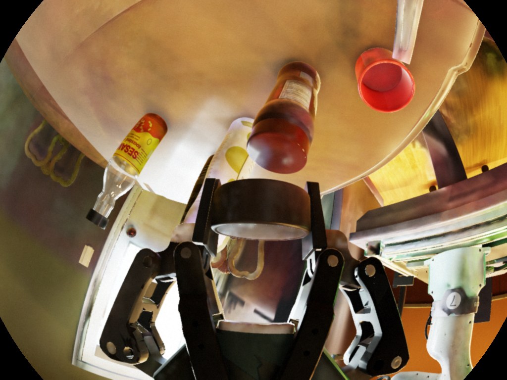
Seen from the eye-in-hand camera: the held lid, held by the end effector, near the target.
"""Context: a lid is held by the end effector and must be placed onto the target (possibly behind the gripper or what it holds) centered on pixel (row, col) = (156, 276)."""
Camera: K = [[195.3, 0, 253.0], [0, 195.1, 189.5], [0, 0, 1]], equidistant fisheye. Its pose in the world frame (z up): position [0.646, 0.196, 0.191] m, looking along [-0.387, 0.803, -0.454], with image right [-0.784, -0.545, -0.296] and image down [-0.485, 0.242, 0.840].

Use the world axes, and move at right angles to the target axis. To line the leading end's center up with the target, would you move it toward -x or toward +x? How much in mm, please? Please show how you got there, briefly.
Move to the right ≈ 0.3 mm, along [-0.87, -0.49, 0.00]
Move further from the camera ≈ 7.2 mm, along [-0.49, 0.87, 0.00]
x: 0.3 × -0.87 + 7.2 × -0.49 = -3.8 mm
Final answer: -x, 3.8 mm
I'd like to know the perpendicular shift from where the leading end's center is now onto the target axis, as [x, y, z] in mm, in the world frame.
[-3.8, 6.1, 0.0]
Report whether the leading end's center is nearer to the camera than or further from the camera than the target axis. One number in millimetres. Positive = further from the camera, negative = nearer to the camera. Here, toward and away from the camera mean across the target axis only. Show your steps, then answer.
Leading end at (262, 198), target at (276, 156)
Gap along the axis ≈ 35.0 mm
Pushed straight on, it lands at (277, 149)
Its miss has a component of 7.2 px nearer to the camera
Scale that way ≈ 1.0 px/mm
Offset = 7.2 / 1.0 = 7.2 mm
Final answer: -7.2
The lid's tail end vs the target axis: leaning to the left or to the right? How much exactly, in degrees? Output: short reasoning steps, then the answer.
Leading end at (262, 198)
10 mm back along its center line: (261, 216)
If it were straight, that would be at (256, 215)
The difference has a component of 5.0 px to the right
At about 1.98 px/mm, that's 5.0 / 1.98 = 2.5 mm
Its tail end leans asin(2.5 / 10) = 14° that way, so its leading end points to the left
Final answer: right, 14°
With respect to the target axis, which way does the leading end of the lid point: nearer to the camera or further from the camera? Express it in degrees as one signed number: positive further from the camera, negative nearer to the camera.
-5
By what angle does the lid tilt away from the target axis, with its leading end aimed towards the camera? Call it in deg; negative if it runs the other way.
+5
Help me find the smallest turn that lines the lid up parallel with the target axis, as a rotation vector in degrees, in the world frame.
[-3, 15, 0]
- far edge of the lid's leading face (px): (257, 211)
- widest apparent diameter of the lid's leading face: 95 px
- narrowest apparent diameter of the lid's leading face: 34 px
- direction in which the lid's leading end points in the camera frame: [0.05, -0.93, 0.38]
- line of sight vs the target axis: 52°
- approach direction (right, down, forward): [0.30, -0.84, 0.45]
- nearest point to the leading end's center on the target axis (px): (261, 203)
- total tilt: 15°
